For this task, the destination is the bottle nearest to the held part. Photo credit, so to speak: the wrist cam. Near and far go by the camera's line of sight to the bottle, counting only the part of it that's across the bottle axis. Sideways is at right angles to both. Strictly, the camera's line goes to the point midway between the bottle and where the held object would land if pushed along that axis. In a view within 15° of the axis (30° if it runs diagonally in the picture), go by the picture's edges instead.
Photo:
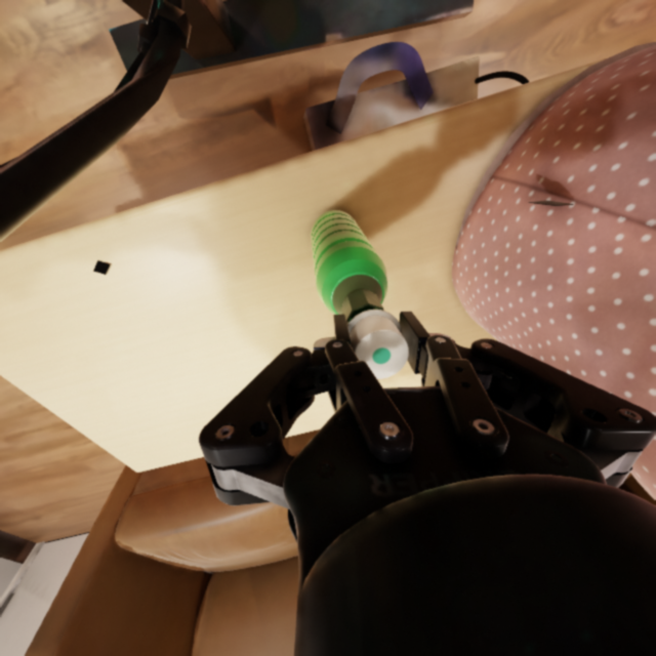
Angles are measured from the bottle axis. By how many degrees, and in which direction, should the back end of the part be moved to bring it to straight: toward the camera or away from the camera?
11°, away from the camera
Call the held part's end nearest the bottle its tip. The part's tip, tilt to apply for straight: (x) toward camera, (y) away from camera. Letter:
x
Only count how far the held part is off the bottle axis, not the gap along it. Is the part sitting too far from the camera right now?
No
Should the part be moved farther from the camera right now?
Yes
